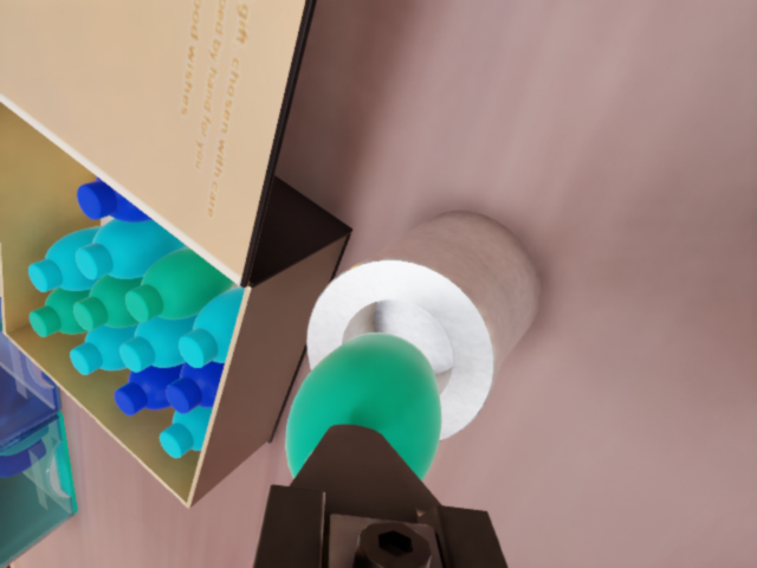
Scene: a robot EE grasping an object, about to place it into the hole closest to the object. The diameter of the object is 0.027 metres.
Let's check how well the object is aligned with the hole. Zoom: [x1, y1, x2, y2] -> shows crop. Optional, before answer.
[290, 250, 530, 490]
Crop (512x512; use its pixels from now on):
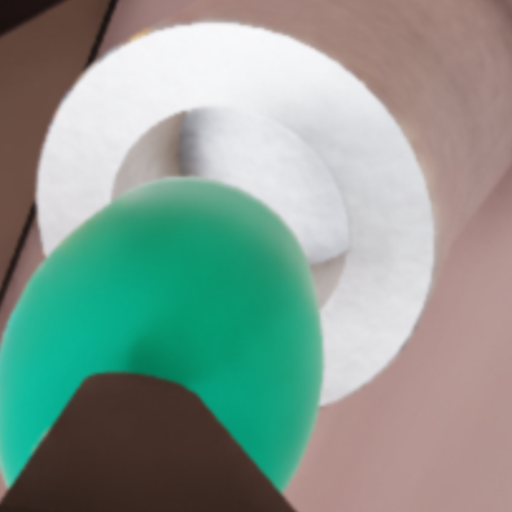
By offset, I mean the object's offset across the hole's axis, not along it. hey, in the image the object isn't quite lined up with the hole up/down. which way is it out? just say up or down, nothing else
up
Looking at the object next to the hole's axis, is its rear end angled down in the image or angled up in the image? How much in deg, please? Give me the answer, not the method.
Down, 3°
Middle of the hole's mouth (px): [225, 226]
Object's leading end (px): [195, 283]
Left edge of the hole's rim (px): [109, 212]
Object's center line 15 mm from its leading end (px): [165, 360]
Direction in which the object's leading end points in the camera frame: [0.18, -0.28, 0.94]
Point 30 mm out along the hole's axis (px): [131, 334]
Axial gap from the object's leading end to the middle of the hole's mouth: 24 mm
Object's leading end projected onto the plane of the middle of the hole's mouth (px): [262, 203]
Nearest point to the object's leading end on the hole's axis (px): [152, 309]
